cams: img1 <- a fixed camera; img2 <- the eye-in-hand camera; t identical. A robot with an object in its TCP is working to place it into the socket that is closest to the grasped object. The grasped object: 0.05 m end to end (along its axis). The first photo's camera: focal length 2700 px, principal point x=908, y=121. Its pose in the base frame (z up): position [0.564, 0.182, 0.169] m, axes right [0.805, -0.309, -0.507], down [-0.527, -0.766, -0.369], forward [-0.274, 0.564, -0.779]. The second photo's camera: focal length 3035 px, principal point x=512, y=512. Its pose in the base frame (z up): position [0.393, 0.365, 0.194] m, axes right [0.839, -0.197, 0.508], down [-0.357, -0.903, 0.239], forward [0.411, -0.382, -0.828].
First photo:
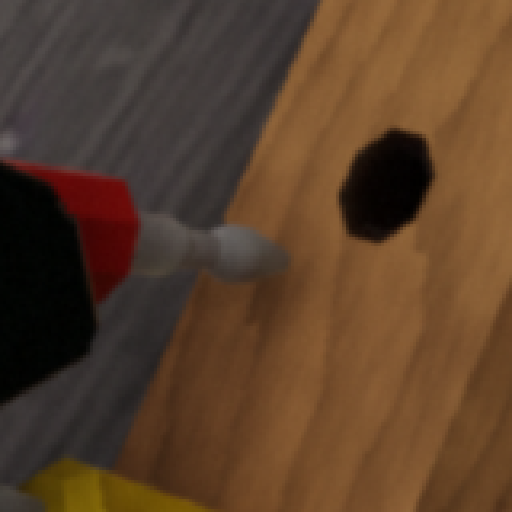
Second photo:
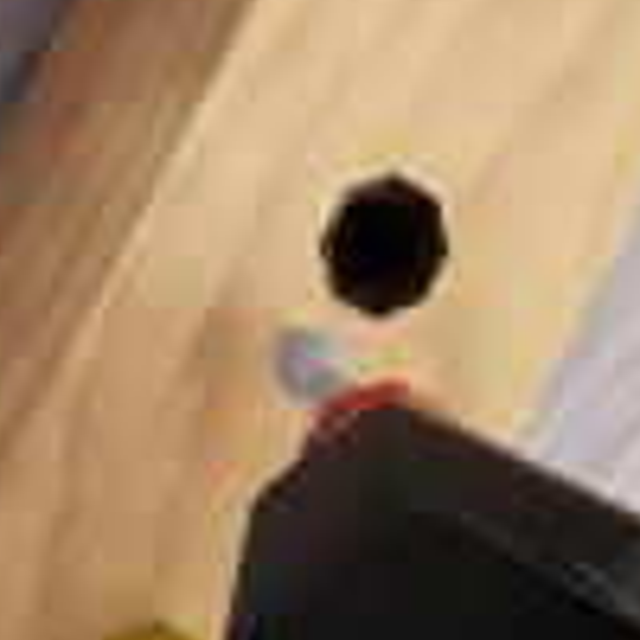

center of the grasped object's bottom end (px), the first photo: x=285, y=260
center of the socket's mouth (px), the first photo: x=385, y=185
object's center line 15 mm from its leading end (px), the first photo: x=123, y=241
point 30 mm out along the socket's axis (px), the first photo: x=97, y=31
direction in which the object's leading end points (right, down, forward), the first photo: [0.60, 0.14, 0.79]
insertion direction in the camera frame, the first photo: [0.51, 0.37, 0.78]
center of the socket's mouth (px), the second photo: x=384, y=246
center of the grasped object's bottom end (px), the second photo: x=287, y=337
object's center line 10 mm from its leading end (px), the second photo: x=337, y=403
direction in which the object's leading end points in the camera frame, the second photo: [-0.36, -0.44, 0.82]
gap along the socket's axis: 0.0023 m
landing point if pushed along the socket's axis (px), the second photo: x=271, y=329
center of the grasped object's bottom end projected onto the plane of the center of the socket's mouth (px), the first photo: x=305, y=270

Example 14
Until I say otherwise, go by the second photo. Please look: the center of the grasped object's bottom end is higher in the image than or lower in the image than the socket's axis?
lower

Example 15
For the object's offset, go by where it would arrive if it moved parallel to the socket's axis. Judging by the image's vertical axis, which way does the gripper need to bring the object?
Up

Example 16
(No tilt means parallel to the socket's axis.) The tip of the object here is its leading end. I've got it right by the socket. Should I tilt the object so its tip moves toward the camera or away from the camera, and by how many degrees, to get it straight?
Tip toward the camera, 3°

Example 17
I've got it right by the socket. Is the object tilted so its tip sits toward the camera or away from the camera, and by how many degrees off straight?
Tip away from the camera, 3°

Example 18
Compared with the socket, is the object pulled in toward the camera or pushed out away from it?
Pulled in

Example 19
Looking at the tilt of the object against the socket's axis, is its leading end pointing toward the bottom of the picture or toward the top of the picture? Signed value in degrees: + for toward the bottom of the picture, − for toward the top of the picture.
-14

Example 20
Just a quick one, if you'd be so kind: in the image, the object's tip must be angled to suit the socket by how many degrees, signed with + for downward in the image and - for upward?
+14°
